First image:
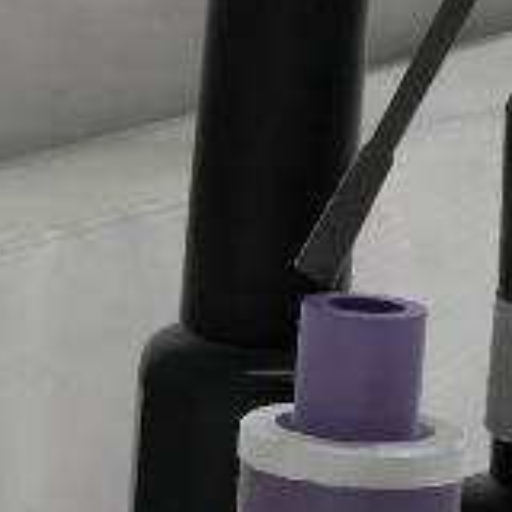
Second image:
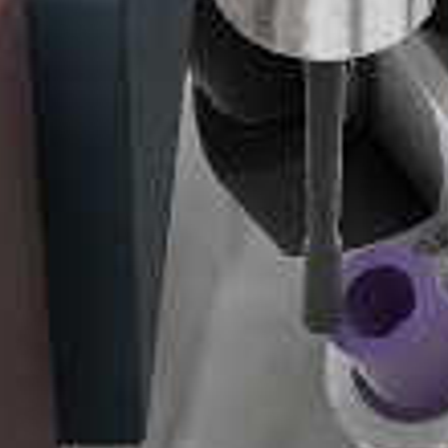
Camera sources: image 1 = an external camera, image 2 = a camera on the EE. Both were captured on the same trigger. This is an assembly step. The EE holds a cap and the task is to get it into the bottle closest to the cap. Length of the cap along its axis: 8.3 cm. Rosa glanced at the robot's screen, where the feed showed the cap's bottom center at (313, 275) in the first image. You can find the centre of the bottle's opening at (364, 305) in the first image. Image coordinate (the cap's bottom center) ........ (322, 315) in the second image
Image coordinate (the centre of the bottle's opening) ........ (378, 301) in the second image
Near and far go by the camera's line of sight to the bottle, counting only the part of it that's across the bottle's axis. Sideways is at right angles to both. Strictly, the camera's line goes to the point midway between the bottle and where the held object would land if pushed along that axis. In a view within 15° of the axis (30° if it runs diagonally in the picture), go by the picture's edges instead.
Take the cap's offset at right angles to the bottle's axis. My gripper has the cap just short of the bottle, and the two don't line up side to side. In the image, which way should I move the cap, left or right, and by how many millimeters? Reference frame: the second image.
Right, 5 mm
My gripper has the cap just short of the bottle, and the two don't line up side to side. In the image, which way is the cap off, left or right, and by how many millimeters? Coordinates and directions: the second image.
Left, 5 mm
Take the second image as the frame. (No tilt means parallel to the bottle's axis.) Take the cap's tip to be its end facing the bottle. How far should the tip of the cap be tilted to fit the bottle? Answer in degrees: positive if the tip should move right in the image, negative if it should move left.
+20°
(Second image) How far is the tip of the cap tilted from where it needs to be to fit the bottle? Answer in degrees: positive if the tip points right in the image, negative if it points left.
-20°
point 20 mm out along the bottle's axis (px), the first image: (383, 80)
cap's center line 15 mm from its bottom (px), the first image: (393, 125)
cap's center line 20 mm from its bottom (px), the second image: (323, 190)
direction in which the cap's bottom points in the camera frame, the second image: [0.00, 0.68, 0.73]
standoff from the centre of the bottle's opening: 2 mm
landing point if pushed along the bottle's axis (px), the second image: (333, 327)
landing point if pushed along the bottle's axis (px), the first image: (311, 302)
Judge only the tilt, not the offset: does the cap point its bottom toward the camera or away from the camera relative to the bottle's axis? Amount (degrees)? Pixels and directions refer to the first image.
away, 1 deg
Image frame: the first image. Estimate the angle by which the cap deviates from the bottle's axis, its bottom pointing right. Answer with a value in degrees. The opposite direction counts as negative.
-23
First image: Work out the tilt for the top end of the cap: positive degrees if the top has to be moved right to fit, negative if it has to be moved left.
-23°
